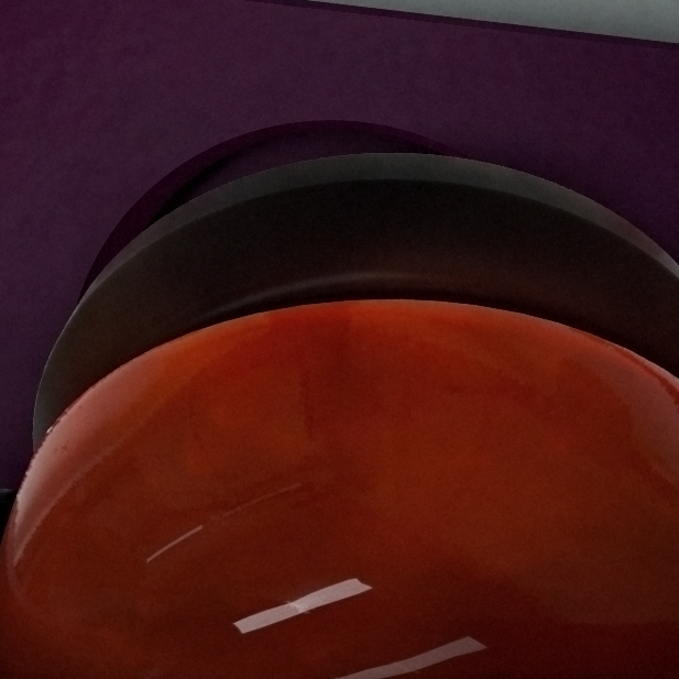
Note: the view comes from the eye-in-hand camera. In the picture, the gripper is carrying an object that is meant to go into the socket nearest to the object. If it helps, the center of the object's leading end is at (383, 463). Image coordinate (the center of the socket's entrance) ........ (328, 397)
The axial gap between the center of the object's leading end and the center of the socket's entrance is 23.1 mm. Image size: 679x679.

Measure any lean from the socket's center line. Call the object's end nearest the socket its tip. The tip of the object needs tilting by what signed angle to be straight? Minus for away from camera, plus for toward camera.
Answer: -25°

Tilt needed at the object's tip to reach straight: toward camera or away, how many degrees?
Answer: Away, 25°

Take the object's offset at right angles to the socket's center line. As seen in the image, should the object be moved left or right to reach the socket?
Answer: Left

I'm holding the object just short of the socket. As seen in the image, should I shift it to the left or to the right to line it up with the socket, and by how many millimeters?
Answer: To the left, 7.4 mm

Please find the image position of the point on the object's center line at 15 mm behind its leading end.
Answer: (383, 581)

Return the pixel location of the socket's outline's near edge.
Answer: (355, 121)

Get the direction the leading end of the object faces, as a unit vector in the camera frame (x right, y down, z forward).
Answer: [0.06, -0.58, 0.81]

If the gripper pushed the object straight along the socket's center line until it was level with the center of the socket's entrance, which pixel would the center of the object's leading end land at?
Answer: (381, 404)

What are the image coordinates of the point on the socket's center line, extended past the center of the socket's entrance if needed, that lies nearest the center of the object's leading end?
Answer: (315, 455)
